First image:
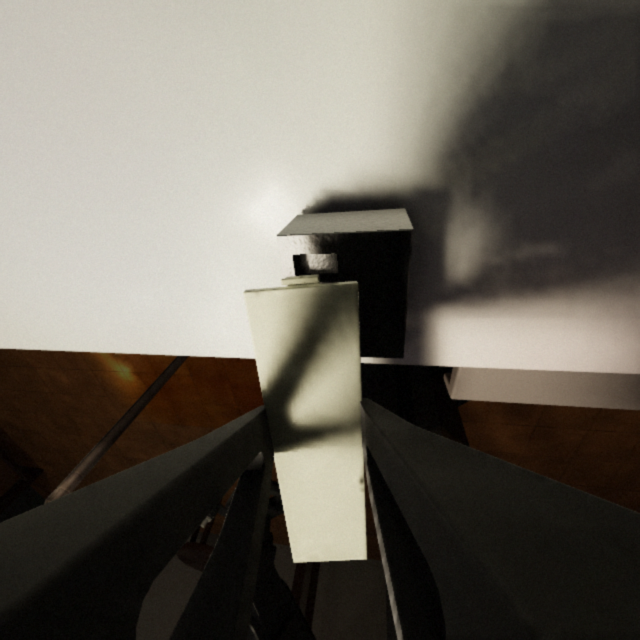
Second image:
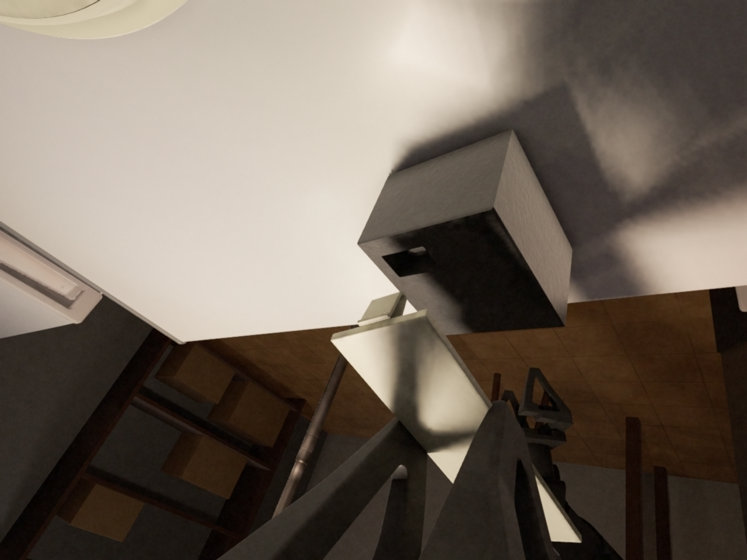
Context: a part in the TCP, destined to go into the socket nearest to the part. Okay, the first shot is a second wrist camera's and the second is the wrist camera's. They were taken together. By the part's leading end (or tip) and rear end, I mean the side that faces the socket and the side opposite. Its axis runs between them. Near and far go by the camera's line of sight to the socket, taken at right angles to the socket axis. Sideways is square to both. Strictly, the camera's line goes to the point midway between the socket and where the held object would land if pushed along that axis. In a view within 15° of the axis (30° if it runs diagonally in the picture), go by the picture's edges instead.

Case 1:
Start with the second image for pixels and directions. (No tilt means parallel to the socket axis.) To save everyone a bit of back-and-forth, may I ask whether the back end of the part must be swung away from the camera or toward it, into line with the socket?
Away
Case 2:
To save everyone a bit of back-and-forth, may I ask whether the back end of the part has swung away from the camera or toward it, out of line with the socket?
Toward
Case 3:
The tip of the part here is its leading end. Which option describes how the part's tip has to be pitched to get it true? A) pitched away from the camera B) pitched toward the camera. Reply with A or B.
B
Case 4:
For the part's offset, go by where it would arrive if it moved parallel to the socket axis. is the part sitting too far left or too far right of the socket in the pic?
too far left
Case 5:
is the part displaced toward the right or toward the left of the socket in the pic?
toward the left
